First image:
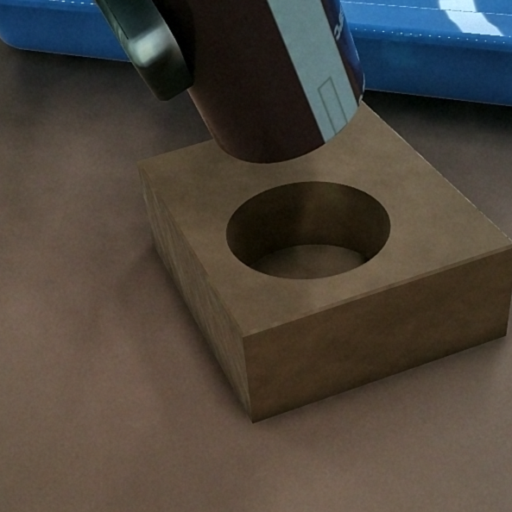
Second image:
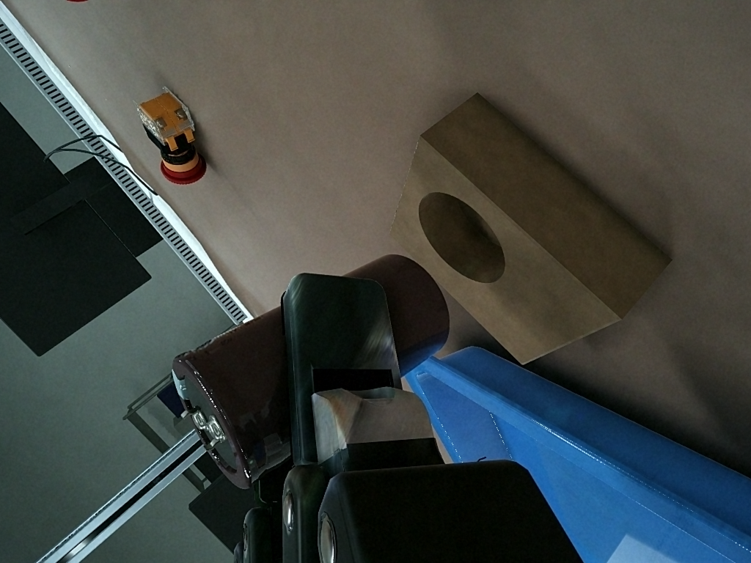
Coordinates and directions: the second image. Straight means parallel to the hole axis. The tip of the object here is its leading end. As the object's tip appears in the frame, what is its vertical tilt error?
Tip tilted down
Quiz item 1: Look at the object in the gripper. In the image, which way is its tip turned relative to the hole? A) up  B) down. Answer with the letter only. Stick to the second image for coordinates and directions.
B
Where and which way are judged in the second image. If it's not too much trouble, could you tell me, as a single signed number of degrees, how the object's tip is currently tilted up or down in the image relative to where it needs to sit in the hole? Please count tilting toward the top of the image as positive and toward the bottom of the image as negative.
-9°
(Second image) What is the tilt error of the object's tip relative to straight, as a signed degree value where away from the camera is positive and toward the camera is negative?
+18°
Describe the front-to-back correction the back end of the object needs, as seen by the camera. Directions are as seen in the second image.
Leaning away from the camera
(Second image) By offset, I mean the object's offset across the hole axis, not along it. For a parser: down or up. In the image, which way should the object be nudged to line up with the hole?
up
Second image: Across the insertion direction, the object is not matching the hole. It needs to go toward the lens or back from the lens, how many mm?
Back from the lens, 1.6 mm.
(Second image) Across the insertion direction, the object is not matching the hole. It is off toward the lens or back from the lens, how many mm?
Toward the lens, 1.6 mm.
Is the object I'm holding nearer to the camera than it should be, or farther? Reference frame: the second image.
It's nearer than it should be.
